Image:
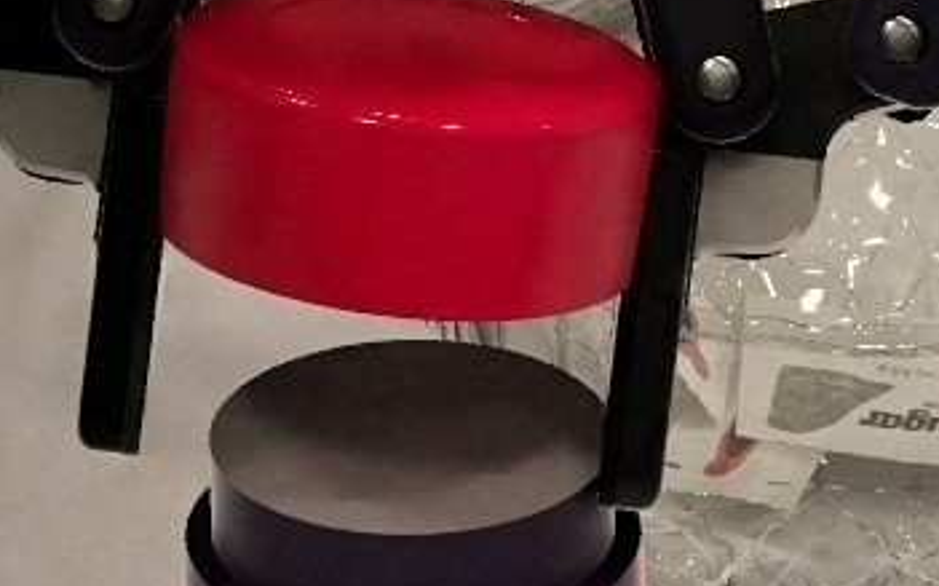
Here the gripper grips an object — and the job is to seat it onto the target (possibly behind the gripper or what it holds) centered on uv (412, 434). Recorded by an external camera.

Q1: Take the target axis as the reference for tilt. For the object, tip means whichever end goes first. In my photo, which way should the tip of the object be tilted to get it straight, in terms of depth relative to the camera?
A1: Away from the camera
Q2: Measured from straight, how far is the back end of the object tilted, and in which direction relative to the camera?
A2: 9°, away from the camera
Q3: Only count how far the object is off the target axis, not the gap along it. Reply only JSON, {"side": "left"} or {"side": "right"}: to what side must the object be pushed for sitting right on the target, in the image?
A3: {"side": "right"}
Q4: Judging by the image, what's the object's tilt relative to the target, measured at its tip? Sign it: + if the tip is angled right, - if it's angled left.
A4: -7°
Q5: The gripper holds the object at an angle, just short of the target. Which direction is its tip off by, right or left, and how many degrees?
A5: Left, 7 degrees
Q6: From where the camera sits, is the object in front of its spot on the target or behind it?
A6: behind
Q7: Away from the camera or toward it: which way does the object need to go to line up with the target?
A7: toward
